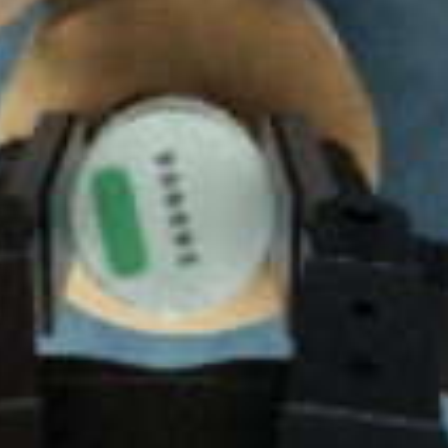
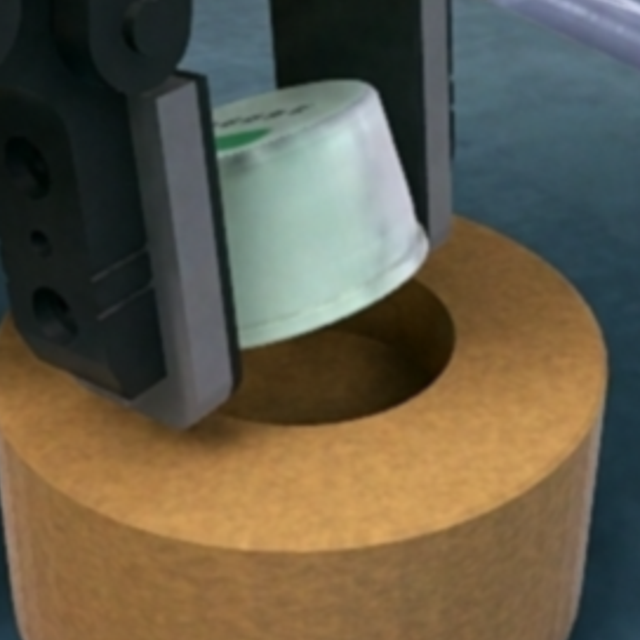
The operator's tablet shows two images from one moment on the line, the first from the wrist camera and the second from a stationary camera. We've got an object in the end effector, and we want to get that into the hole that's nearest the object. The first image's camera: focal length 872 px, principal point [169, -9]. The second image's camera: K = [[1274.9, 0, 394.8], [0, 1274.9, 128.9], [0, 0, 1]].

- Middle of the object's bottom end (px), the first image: [172, 190]
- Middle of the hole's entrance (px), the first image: [184, 171]
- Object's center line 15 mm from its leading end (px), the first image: [171, 205]
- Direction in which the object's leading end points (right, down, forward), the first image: [0.02, 0.07, 1.00]
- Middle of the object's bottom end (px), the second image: [289, 286]
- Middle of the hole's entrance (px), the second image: [302, 329]
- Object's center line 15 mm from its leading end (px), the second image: [251, 166]
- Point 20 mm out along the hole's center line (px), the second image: [303, 181]
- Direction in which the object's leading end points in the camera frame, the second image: [0.27, 0.94, 0.22]
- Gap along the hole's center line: 7.0 mm
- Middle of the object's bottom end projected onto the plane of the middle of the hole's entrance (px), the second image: [289, 337]
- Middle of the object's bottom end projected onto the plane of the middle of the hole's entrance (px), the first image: [172, 170]

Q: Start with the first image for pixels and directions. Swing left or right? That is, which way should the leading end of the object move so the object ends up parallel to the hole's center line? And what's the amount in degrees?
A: 1° left

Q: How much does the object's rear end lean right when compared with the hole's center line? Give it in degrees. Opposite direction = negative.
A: -1

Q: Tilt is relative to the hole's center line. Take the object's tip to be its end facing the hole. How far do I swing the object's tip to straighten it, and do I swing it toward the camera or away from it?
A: 21°, toward the camera

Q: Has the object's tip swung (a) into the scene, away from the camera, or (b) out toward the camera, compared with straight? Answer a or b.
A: a

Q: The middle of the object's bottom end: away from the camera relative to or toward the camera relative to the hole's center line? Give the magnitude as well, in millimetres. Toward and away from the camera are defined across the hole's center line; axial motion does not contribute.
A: 0.3 mm toward

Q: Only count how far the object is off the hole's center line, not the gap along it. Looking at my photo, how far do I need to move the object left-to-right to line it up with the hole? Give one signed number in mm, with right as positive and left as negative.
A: +2.2 mm
